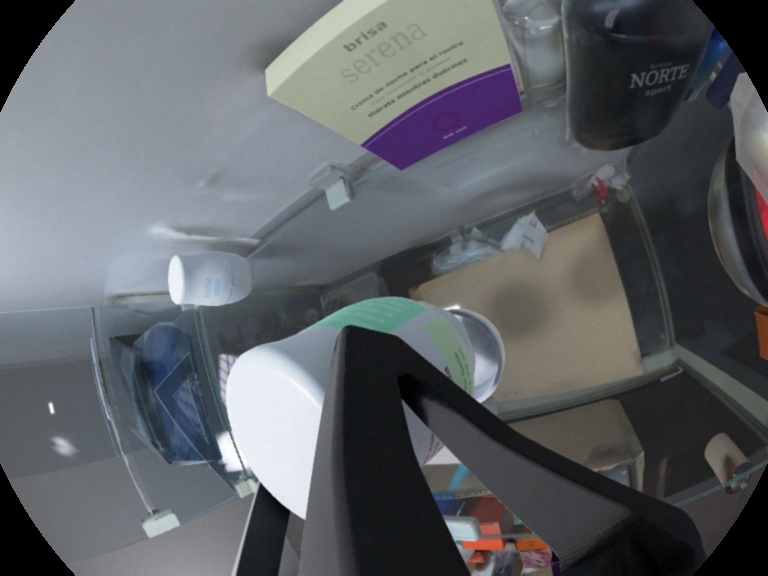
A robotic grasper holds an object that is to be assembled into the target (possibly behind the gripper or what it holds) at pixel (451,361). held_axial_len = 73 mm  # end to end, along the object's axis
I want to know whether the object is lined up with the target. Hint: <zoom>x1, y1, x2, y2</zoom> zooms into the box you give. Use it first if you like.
<zoom>100, 130, 480, 510</zoom>
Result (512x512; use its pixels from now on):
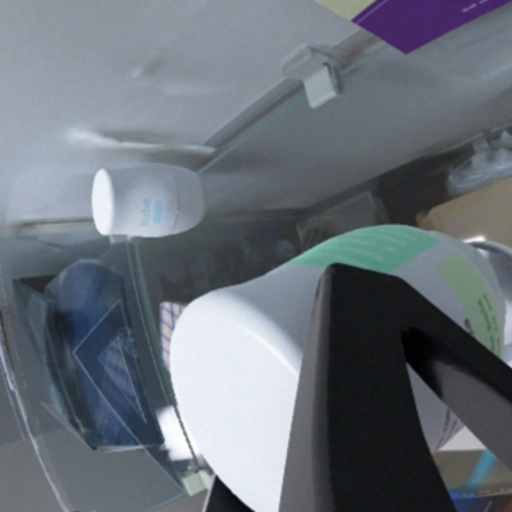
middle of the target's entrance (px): (473, 311)
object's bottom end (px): (431, 306)
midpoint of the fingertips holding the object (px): (300, 361)
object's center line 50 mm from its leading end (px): (329, 379)
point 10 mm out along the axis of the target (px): (464, 319)
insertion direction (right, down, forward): [0.52, -0.04, 0.85]
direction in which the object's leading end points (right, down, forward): [0.49, -0.09, 0.86]
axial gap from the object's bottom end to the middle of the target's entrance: 33.5 mm
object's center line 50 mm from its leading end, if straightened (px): (322, 366)
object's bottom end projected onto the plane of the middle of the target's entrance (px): (468, 283)

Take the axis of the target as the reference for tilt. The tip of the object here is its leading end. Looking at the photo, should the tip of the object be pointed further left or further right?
It should be pointed further right.

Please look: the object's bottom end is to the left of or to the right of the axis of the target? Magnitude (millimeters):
left, 2.7 mm

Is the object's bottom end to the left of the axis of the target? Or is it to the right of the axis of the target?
left

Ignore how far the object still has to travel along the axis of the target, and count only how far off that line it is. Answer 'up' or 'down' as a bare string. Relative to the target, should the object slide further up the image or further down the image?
down

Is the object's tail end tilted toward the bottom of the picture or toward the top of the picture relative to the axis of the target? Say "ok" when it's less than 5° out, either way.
ok
